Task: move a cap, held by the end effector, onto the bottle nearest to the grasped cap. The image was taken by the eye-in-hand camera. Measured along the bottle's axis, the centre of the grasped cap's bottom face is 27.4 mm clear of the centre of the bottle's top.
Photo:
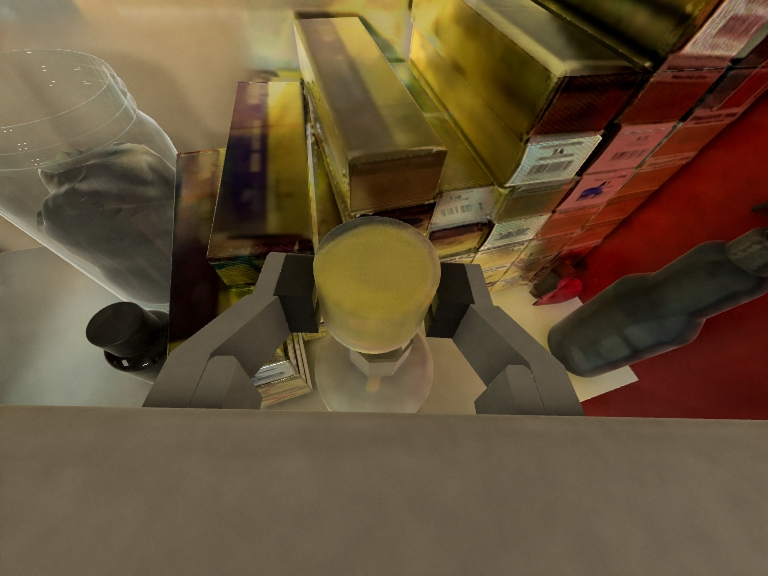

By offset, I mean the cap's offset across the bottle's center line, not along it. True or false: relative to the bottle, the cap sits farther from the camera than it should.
False
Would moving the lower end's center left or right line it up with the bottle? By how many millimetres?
4.3 mm right
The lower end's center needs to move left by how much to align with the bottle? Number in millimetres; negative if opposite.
-4.3
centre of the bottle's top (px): (381, 331)
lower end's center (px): (373, 305)
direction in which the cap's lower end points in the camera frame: [-0.08, 0.53, 0.84]
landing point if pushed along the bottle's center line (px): (369, 336)
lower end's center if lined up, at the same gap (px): (387, 300)
